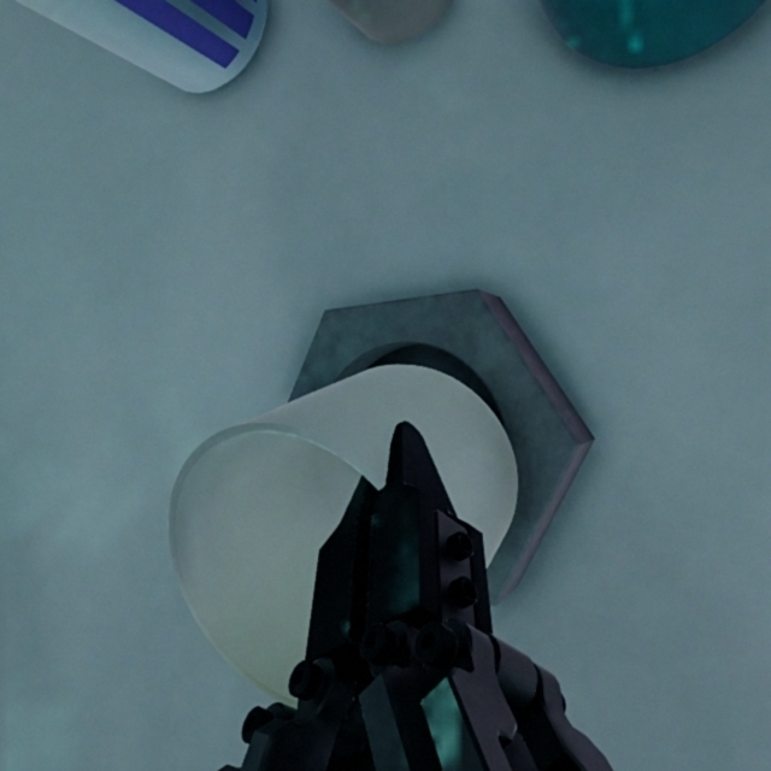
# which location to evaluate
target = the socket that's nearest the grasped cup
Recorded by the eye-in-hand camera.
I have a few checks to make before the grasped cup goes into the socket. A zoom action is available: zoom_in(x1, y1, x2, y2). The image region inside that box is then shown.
zoom_in(180, 270, 610, 700)
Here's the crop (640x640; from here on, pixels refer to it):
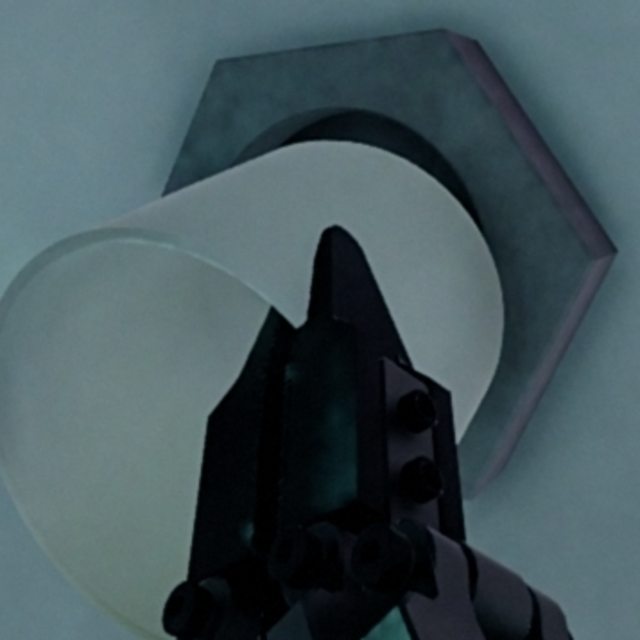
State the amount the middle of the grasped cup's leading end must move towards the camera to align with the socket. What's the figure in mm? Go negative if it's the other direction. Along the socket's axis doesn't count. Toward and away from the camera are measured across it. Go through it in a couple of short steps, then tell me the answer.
Leading end at x=349, y=293, socket at x=334, y=265
Gap along the axis ≈ 9.7 mm
Pushed straight in, it lands at x=366, y=289
Its miss has a component of 26.0 px closer to the camera
Scale that way ≈ 3.63 px/mm
Offset = 26.0 / 3.63 = 7.2 mm
So: -7.2
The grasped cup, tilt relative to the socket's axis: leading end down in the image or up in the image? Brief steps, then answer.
Leading end at x=349, y=293
50 mm back along its center line: x=244, y=387
If it were straight, that would be at x=235, y=324
The difference has a component of 64.2 px down in the image
At about 5.31 px/mm, that's 64.2 / 5.31 = 12.1 mm
Its rear end leans asin(12.1 / 50) = 14° that way, so its leading end points up in the image
So: up
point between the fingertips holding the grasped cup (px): x=329, y=231
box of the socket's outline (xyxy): [202, 107, 488, 424]
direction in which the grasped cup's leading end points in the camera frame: [0.44, -0.25, 0.86]
